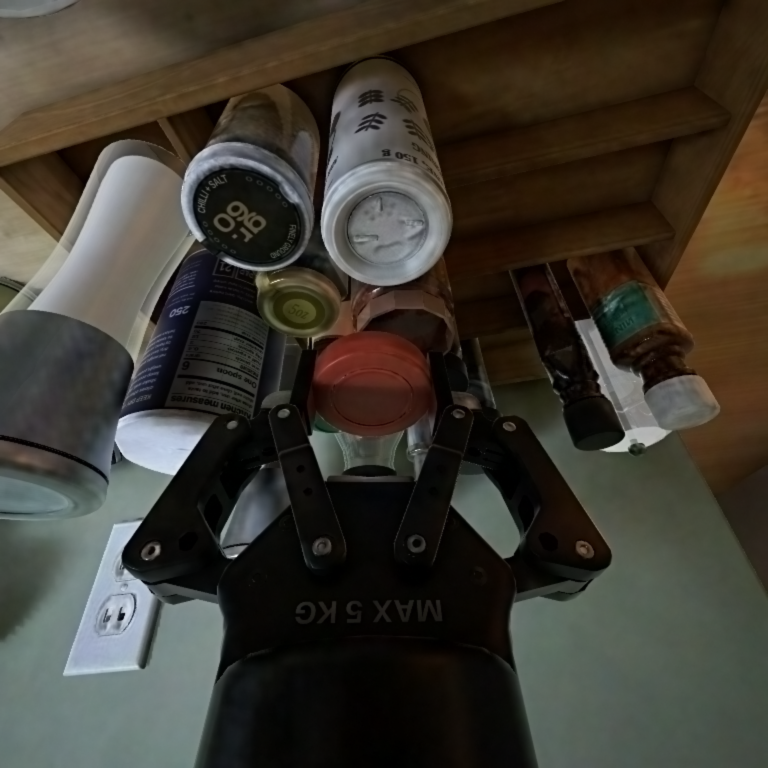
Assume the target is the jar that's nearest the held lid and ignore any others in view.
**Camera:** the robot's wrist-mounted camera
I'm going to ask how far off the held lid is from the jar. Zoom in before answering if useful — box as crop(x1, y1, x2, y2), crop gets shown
crop(250, 200, 550, 500)
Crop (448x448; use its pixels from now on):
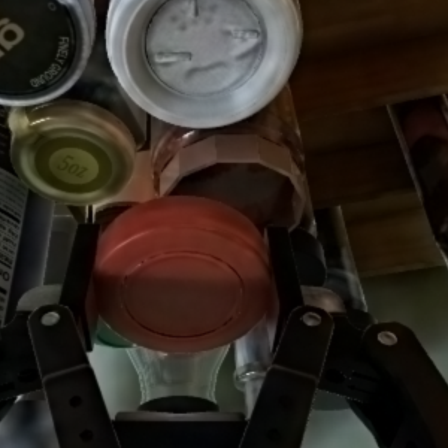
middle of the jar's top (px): [231, 212]
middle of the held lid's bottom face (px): [181, 265]
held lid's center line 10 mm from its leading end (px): [182, 287]
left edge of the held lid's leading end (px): [96, 270]
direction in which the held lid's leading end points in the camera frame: [-0.03, -0.69, 0.73]
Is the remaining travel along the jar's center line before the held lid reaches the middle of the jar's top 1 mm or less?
no
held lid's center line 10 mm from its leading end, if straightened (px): [182, 291]
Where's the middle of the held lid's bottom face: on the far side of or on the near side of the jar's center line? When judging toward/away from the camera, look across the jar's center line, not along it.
far side
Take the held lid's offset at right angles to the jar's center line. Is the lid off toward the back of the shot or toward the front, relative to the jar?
Toward the back
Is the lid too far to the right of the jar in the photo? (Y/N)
N
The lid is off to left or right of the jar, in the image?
Left
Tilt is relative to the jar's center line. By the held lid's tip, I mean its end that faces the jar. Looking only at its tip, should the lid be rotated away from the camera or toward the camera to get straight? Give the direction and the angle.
Toward the camera, 12°
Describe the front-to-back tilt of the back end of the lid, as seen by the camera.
Leaning toward the camera
